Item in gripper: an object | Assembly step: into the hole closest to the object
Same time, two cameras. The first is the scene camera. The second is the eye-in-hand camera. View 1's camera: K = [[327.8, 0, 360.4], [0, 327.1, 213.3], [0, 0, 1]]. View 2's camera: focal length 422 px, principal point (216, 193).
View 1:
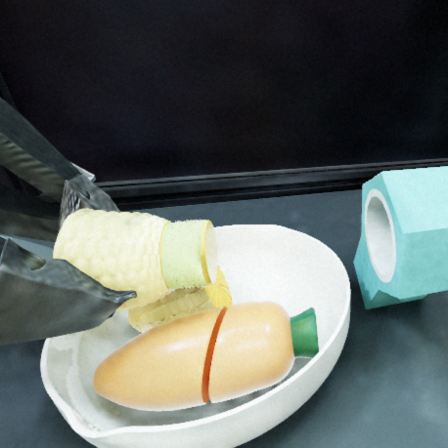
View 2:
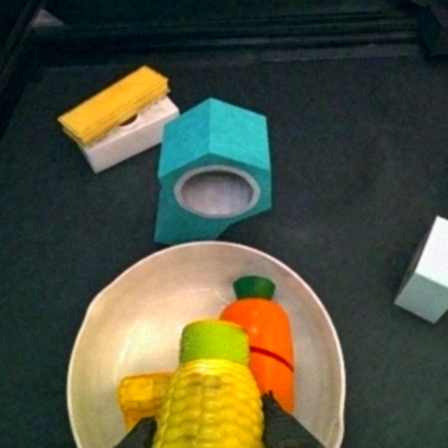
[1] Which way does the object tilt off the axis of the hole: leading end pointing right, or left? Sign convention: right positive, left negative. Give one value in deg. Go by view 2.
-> 1
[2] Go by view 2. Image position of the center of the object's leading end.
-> (214, 332)
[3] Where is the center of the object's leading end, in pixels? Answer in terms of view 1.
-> (212, 251)
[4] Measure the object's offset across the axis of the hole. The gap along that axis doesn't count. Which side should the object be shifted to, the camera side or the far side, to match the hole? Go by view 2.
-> The far side, 2.5 mm.
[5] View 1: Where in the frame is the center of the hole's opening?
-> (378, 235)
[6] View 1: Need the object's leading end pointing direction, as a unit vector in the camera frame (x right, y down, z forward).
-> [0.96, -0.07, 0.26]
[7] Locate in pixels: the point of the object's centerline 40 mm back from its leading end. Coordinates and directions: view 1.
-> (89, 263)
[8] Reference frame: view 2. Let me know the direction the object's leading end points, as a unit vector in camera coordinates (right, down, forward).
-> [0.03, -0.78, 0.63]
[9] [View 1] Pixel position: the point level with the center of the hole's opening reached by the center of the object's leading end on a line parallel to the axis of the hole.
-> (378, 230)
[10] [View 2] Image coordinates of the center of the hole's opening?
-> (217, 193)
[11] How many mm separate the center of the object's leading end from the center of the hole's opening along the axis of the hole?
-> 67.6 mm
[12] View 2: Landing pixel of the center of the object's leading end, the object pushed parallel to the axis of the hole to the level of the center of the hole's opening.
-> (216, 190)
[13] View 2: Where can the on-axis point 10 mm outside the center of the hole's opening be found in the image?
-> (217, 210)
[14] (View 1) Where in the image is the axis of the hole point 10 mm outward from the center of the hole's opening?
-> (356, 238)
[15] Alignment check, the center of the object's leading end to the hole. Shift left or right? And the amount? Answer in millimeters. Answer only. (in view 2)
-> Right, 0.4 mm
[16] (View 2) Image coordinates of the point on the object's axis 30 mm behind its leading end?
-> (211, 420)
